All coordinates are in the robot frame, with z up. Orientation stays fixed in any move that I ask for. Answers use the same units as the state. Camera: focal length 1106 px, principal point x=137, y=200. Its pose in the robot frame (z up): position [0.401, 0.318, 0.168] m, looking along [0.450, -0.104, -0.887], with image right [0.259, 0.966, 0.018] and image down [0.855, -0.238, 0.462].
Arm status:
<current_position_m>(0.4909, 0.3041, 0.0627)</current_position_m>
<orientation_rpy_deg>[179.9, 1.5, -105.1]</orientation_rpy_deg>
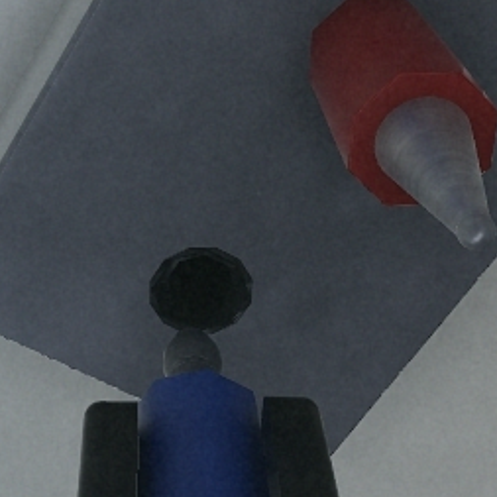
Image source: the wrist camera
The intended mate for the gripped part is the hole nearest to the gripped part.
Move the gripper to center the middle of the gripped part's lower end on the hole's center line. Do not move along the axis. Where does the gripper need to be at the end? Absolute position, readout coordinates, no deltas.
(0.4887, 0.3067, 0.0627)
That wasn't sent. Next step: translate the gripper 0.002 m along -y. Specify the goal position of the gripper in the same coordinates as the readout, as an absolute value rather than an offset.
(0.4909, 0.3021, 0.0627)
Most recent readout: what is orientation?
[179.9, 1.5, -105.1]
